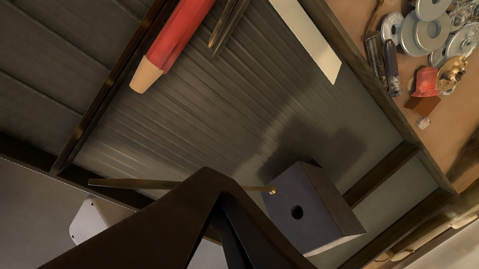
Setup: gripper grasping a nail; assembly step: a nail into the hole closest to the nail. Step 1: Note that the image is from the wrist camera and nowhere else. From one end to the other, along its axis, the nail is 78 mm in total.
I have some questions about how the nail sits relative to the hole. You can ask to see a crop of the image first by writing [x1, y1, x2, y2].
[220, 130, 330, 240]
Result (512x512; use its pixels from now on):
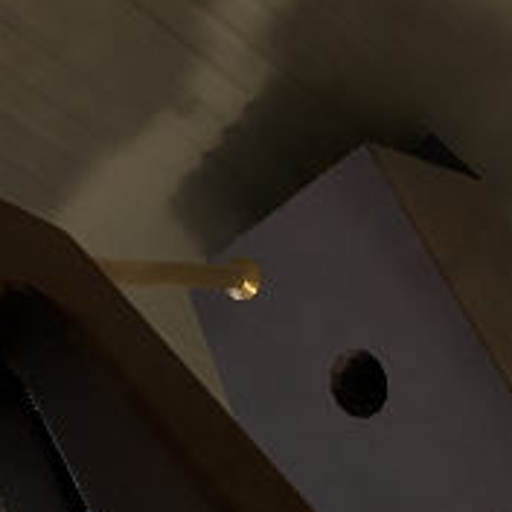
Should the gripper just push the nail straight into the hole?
Not yet. Swing the nail's tail end 4 deg toward the top of the picture and 8 deg to the far side, pivoting on its leading end. Shift the nail 10 mm toward the bottom of the picture and 8 mm to the near side. Then guide it straight in.
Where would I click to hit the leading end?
(246, 278)
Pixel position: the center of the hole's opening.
(358, 382)
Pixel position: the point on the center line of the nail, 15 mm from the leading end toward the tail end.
(169, 275)
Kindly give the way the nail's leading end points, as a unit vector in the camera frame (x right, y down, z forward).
[0.64, 0.24, 0.73]
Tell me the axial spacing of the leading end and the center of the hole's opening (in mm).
10
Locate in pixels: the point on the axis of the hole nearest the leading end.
(305, 381)
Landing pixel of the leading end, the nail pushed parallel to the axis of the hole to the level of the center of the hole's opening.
(297, 285)
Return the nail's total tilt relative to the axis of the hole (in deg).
9
